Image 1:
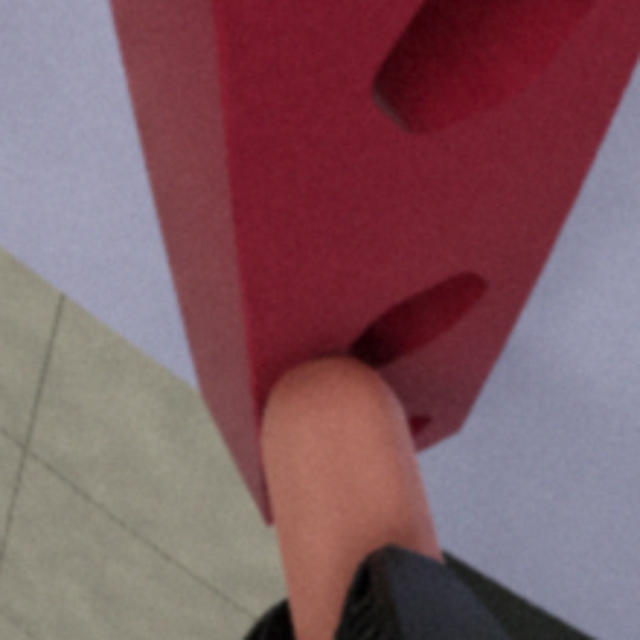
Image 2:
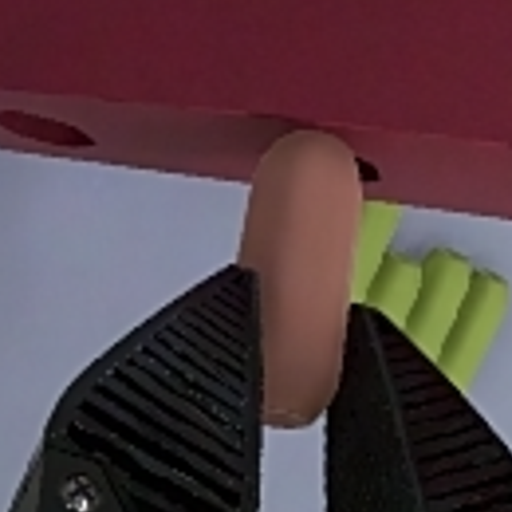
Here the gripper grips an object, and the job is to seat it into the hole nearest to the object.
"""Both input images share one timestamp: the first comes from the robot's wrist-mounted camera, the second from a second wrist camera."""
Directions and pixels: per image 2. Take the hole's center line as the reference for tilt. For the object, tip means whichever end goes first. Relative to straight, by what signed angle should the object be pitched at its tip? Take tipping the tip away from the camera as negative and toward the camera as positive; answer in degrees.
+17.3°
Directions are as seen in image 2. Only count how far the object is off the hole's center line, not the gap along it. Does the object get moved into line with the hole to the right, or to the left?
right
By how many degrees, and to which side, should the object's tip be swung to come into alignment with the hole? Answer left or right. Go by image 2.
1.8 degrees, right
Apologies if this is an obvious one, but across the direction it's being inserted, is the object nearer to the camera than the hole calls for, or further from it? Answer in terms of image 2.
nearer
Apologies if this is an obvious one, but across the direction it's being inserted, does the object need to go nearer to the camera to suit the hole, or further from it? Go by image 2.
further
